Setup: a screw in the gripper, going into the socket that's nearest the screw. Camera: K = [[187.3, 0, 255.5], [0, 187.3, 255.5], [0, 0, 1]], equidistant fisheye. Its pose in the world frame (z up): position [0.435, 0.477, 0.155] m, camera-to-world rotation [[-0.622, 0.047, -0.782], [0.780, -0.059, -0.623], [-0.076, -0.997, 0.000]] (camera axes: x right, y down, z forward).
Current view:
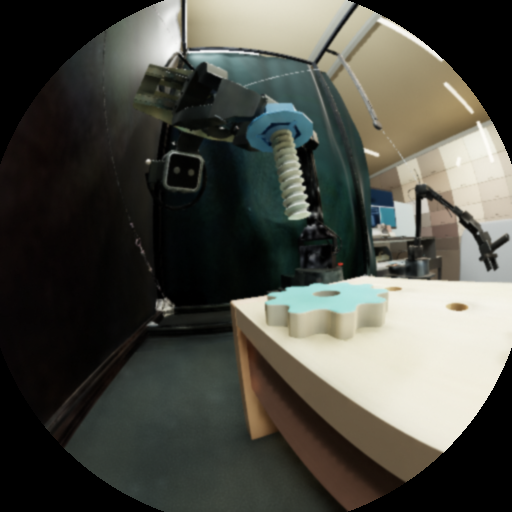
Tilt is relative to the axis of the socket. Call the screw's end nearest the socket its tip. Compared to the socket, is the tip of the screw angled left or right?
Right.
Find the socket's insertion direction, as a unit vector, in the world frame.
[0.00, 0.00, -1.00]
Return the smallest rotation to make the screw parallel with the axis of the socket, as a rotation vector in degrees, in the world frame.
[-4, 0, 0]
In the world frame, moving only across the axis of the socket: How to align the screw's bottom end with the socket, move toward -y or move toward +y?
+y
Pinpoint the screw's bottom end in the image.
(299, 217)
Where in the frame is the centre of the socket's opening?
(326, 293)
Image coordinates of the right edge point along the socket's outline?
(340, 292)
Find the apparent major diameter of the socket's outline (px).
28
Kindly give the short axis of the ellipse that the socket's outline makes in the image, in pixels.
6
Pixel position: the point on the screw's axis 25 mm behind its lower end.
(289, 167)
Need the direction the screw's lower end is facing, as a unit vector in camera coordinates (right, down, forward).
[0.13, 0.99, -0.05]
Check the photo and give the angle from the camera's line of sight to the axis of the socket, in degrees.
77
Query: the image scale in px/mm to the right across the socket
2.3
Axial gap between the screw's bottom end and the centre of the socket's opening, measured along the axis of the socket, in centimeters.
3.3 cm
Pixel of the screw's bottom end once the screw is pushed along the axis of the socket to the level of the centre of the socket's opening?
(305, 293)
